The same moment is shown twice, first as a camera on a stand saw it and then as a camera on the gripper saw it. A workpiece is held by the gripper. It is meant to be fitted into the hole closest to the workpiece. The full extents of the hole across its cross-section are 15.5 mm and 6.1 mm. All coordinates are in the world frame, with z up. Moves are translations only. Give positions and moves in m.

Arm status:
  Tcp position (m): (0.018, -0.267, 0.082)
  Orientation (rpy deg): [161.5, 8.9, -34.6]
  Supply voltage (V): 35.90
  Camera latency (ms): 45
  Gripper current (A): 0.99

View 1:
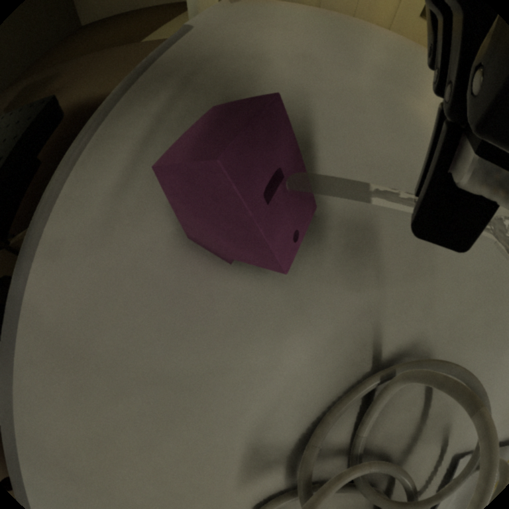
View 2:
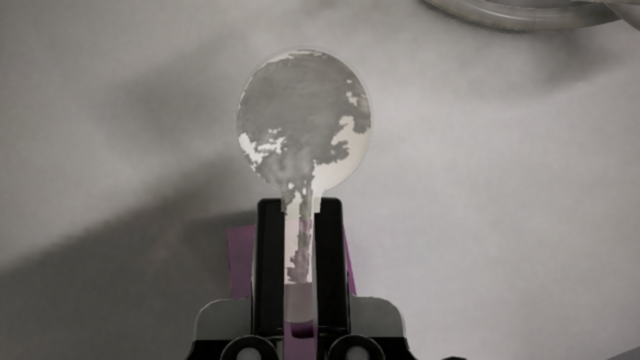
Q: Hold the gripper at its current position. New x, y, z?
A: (0.018, -0.267, 0.082)
